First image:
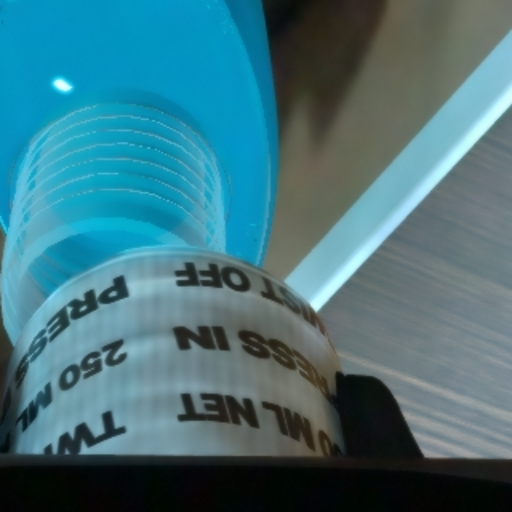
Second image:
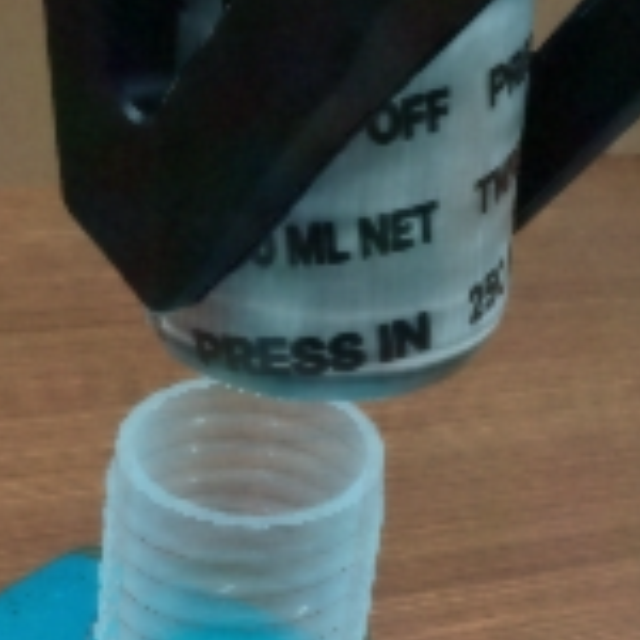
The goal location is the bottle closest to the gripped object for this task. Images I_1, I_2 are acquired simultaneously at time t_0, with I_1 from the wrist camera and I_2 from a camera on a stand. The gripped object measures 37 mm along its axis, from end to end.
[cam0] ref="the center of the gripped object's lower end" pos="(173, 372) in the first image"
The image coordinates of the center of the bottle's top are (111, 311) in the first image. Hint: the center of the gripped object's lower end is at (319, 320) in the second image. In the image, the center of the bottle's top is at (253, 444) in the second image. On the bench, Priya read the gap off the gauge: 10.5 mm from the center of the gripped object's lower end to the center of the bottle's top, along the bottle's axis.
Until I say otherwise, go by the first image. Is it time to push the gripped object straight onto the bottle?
No. Swing the gripped object's tail end 3° farther from the camera, pivoting on its leading end. Shift the gripped object 6.5 mm left. Then slide it straight on.
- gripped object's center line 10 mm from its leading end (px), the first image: (173, 434)
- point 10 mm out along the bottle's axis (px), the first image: (107, 370)
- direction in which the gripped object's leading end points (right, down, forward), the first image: [0.00, -0.55, 0.83]
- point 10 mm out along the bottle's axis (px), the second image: (263, 347)
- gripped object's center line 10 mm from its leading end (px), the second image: (328, 218)
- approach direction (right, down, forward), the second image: [-0.16, 0.92, 0.35]
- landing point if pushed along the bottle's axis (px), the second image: (307, 420)
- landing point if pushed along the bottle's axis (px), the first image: (173, 311)
